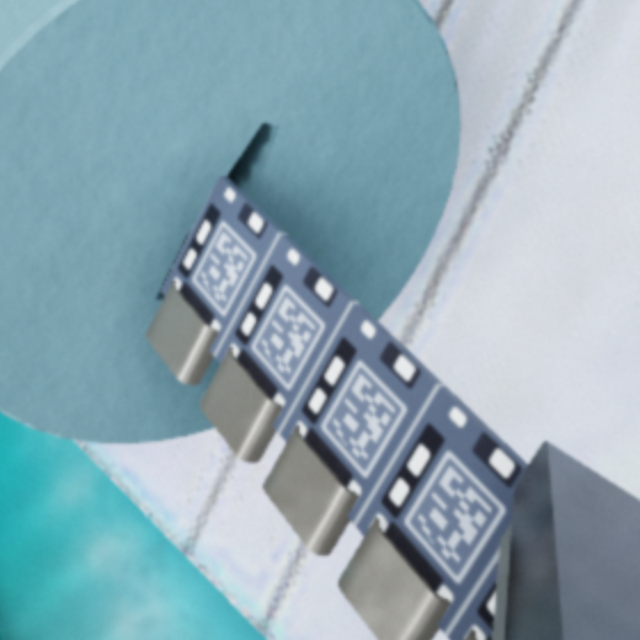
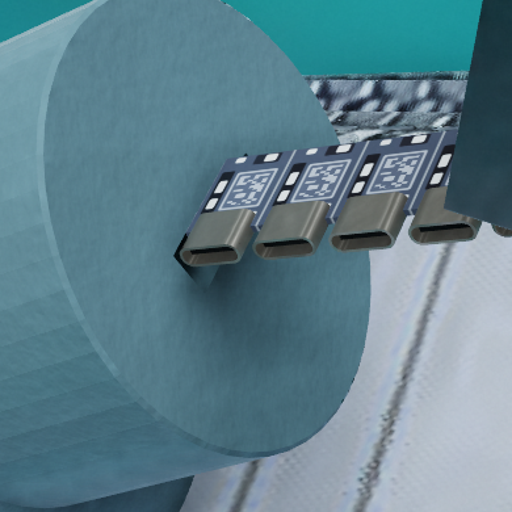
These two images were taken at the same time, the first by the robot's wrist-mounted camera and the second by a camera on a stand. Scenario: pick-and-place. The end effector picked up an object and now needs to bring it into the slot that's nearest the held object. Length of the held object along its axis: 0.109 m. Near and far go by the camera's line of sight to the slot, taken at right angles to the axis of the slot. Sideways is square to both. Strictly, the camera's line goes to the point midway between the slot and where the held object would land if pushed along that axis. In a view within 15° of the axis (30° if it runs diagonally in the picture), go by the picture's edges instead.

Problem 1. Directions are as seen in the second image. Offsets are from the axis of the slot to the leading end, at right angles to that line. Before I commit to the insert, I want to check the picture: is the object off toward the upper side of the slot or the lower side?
It's off toward the upper side in the picture.

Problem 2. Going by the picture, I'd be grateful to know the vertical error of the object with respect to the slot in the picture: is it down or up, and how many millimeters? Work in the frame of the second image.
Up, 1.6 mm

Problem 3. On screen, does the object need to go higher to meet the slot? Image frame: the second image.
No

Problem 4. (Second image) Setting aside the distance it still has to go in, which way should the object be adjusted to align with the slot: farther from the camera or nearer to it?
Farther

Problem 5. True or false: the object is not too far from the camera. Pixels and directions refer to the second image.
True

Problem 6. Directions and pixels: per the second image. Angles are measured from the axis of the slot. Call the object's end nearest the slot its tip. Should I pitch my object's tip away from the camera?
Yes.

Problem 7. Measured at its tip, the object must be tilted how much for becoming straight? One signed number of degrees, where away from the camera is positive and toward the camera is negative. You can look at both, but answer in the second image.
+6°

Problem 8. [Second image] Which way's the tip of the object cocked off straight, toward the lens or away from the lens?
Toward

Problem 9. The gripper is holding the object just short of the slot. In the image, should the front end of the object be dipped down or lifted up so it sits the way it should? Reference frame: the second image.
down

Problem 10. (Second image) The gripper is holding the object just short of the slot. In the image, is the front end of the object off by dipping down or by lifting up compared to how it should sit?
up

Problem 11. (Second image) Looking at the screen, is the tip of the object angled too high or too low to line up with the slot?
Too high
